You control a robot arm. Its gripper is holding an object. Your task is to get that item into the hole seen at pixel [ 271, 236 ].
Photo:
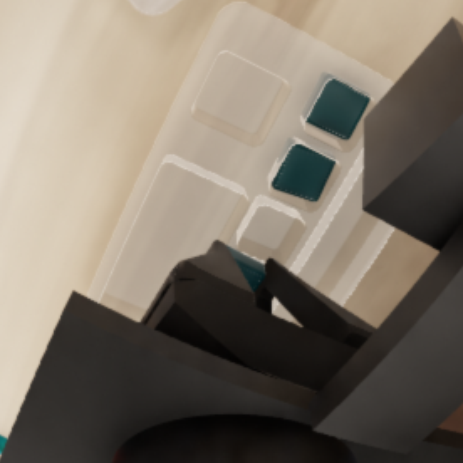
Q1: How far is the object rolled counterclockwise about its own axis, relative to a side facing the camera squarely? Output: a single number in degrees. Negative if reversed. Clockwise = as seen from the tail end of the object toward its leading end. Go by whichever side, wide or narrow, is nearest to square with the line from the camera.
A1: -27

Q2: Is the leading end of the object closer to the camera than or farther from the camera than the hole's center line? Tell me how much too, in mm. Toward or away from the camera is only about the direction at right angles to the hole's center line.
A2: 10.6 mm farther

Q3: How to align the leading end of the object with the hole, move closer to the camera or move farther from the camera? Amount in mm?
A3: 10.6 mm closer

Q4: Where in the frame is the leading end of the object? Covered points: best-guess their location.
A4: [231, 270]

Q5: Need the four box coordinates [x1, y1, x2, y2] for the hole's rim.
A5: [232, 202, 309, 269]

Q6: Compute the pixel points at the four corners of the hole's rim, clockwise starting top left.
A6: [260, 202], [309, 223], [281, 269], [232, 249]

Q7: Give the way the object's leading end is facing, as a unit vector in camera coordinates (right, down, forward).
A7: [0.00, -0.29, 0.96]

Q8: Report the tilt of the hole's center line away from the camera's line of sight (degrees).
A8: 29

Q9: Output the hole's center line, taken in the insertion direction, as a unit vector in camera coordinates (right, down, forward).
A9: [-0.08, -0.29, 0.95]

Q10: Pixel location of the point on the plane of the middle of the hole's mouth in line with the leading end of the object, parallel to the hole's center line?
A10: [231, 266]

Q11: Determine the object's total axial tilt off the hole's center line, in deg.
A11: 5
